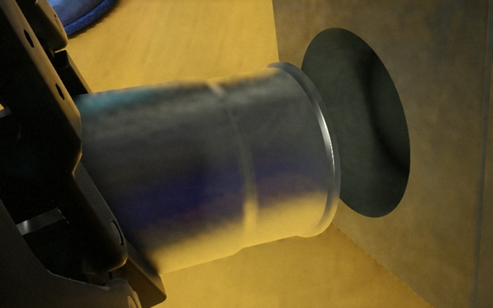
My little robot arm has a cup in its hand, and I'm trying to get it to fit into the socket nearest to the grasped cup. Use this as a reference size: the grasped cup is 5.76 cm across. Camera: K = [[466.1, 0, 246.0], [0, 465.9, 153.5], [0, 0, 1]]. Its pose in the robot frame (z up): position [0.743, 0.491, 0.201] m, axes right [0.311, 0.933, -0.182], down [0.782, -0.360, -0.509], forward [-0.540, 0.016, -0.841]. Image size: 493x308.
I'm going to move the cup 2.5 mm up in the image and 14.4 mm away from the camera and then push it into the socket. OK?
No. That move goes the wrong way. Tilt the cup's rear end 4.1 degrees down in the image and 4.9 degrees away from the camera, pivoting on its leading end. Shift the cup 2.5 mm up in the image and 14.4 mm towards the camera. Then push it straight in.
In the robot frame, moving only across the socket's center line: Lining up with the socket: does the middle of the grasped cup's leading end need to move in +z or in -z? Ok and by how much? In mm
+z, 12.9 mm
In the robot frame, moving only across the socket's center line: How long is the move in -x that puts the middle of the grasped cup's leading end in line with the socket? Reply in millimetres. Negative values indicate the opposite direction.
-5.5
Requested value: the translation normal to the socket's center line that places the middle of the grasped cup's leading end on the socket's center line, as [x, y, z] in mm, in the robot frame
[5.5, 4.2, 12.9]
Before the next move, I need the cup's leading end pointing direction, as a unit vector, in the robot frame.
[-0.06, 0.92, -0.38]
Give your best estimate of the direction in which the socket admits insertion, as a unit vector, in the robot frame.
[-0.08, 0.96, -0.28]
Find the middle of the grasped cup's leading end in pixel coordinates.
[289, 150]
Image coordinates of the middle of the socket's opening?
[345, 125]
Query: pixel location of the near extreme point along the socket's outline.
[402, 107]
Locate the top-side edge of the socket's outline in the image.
[318, 33]
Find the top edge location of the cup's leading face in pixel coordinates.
[270, 65]
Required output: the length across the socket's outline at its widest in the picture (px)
195 px
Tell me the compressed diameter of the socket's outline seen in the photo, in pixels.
100 px
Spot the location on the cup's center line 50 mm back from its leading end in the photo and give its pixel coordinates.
[138, 181]
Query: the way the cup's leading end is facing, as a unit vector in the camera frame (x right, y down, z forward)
[0.91, -0.19, 0.37]
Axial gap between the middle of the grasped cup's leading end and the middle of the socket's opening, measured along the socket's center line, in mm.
14.3 mm
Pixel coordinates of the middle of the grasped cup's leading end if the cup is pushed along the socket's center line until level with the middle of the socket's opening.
[327, 138]
